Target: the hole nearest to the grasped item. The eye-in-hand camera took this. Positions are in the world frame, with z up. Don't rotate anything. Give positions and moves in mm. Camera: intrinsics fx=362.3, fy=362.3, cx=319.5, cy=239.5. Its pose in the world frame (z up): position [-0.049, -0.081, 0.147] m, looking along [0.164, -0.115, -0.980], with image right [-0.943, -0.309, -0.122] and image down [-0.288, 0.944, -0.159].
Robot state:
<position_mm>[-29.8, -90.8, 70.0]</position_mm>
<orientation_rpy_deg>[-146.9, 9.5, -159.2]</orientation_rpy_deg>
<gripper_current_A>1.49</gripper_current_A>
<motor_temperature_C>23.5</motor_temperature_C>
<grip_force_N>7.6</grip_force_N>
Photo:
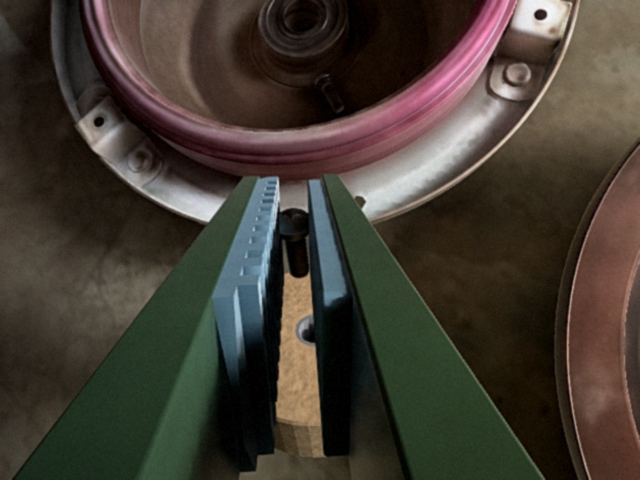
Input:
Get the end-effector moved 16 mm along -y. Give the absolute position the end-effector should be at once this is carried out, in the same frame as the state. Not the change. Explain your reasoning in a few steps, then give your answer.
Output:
Now at [-29.8, -90.8, 70.0]
Move by [0.0, -16.0, 0.0]
x: -29.8 + 0.0 = -29.8
y: -90.8 - 16.0 = -106.8
z: 70.0 + 0.0 = 70.0
Answer: [-29.8, -106.8, 70.0]
